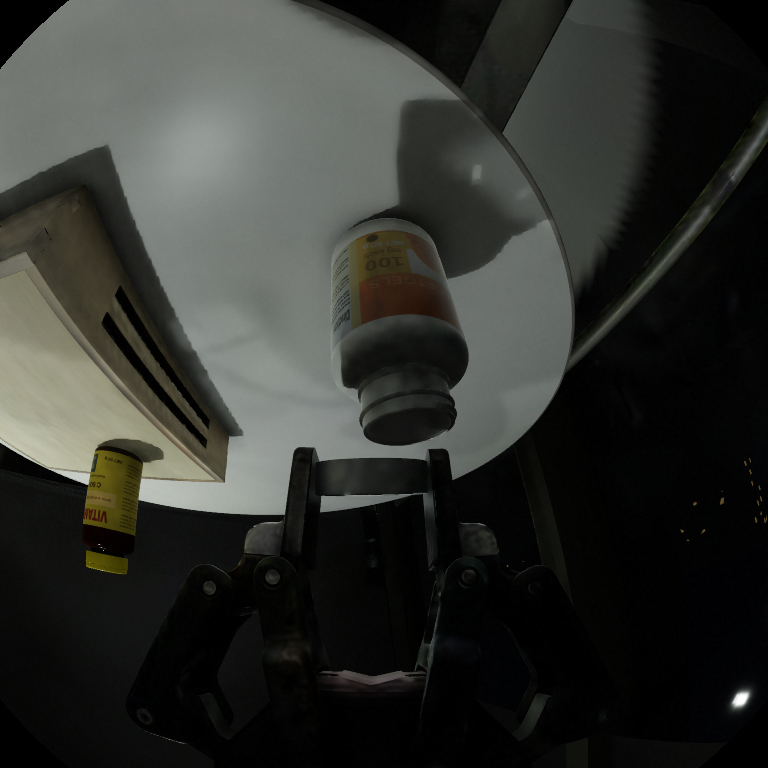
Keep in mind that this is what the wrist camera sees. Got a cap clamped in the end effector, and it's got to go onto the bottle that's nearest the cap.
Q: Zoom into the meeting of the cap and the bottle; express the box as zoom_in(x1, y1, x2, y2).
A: zoom_in(220, 270, 560, 610)
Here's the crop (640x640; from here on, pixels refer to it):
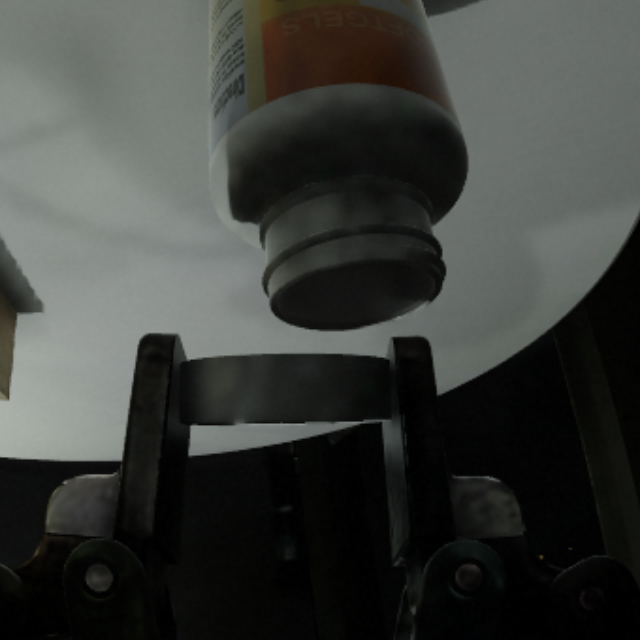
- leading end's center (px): [284, 366]
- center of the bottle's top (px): [356, 299]
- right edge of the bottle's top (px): [443, 289]
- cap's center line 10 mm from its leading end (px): [285, 418]
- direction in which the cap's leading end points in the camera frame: [-0.02, -0.94, 0.33]
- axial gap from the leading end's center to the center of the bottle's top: 1.26 cm
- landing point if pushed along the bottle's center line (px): [279, 305]
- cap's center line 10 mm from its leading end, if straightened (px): [289, 417]
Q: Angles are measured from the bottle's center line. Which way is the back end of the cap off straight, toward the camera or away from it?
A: Away from the camera, by 12°.
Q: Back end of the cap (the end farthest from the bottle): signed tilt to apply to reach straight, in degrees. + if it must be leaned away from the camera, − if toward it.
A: -12°
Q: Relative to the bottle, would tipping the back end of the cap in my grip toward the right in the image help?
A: Yes
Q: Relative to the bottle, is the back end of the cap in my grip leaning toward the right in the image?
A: No
